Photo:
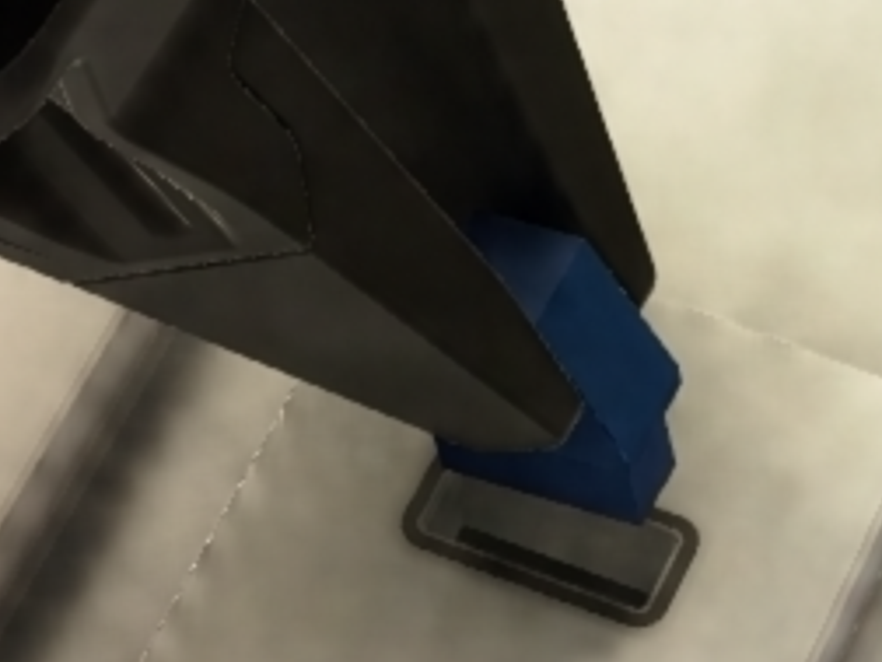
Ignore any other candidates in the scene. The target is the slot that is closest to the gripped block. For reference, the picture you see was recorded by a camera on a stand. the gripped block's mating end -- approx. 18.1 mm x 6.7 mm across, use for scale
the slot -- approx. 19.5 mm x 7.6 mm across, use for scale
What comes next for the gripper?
Tilt the gripped block's back end 9 deg right and 5 deg toward the camera, pivoting on its bottom. Shift the gripped block 1 mm left and 3 mm toward the camera. Then guide it straight in.
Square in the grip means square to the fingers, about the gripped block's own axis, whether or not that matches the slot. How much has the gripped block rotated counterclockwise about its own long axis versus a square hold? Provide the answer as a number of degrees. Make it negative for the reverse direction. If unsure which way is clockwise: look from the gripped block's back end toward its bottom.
0
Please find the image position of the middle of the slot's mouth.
(550, 531)
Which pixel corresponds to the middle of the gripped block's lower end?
(559, 465)
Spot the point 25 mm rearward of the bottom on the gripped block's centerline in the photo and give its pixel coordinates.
(505, 271)
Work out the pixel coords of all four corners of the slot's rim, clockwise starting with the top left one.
(460, 454), (679, 536), (642, 610), (421, 527)
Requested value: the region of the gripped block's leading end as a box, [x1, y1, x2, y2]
[441, 405, 677, 527]
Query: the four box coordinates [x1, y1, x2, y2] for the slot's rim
[421, 454, 679, 610]
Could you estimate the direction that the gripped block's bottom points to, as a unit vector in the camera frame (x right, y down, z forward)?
[0.12, 0.62, 0.78]
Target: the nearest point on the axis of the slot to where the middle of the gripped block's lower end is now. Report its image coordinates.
(550, 497)
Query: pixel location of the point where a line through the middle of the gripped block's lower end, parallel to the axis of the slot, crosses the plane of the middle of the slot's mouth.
(559, 499)
